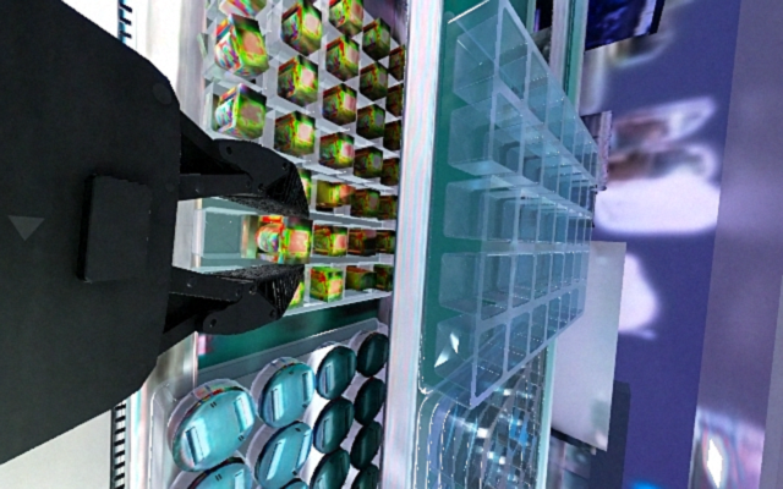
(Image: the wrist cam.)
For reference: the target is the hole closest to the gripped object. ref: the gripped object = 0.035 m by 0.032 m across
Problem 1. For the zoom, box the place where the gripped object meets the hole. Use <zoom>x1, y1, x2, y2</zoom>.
<zoom>160, 170, 330, 340</zoom>
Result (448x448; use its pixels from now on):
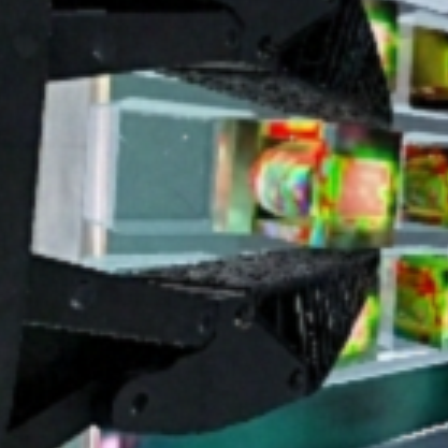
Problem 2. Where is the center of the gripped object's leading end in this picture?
(269, 177)
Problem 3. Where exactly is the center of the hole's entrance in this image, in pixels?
(192, 170)
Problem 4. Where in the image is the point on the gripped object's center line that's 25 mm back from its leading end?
(312, 182)
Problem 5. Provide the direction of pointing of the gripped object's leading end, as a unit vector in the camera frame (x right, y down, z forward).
[-0.78, -0.07, 0.62]
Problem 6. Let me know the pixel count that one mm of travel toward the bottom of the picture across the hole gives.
3.2
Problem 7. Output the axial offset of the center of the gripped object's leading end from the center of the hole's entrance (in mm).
18.5
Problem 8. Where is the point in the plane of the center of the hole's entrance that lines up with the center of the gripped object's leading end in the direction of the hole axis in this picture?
(241, 174)
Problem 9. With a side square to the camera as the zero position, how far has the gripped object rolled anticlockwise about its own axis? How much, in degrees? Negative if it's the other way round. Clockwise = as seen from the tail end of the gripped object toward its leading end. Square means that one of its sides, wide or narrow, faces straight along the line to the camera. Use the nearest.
2
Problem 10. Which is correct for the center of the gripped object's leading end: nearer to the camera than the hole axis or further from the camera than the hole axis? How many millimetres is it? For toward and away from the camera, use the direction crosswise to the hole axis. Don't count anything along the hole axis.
14.9 mm further
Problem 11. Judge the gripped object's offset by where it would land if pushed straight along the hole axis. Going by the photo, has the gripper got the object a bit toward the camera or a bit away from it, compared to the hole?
A bit away from the camera, 14.9 mm.
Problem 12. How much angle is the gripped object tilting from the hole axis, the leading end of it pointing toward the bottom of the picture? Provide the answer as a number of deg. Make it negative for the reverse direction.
0
